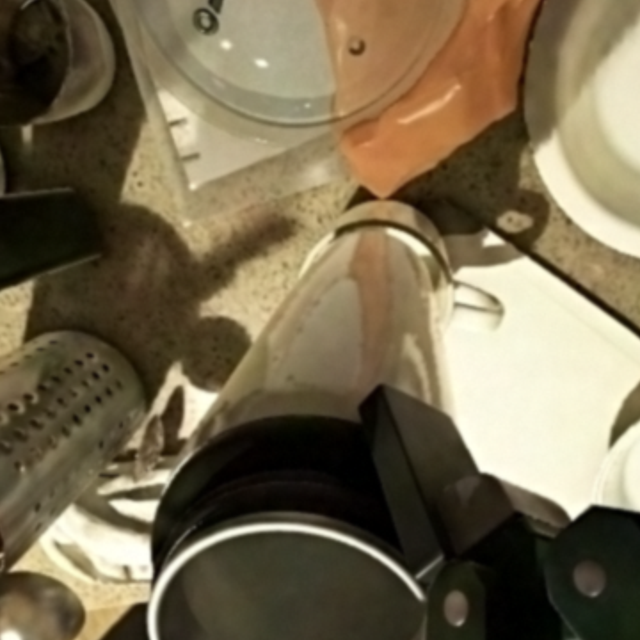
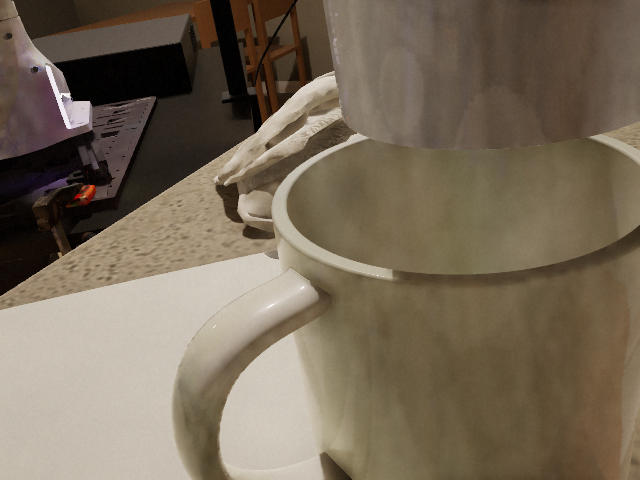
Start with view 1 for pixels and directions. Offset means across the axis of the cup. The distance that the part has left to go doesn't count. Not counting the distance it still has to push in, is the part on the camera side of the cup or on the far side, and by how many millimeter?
On the camera side, 8.3 mm.
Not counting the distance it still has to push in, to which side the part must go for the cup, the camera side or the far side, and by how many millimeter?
To the far side, 8.3 mm.
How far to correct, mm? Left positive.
-4.1 mm
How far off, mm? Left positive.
4.1 mm
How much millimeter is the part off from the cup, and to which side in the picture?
4.1 mm to the left
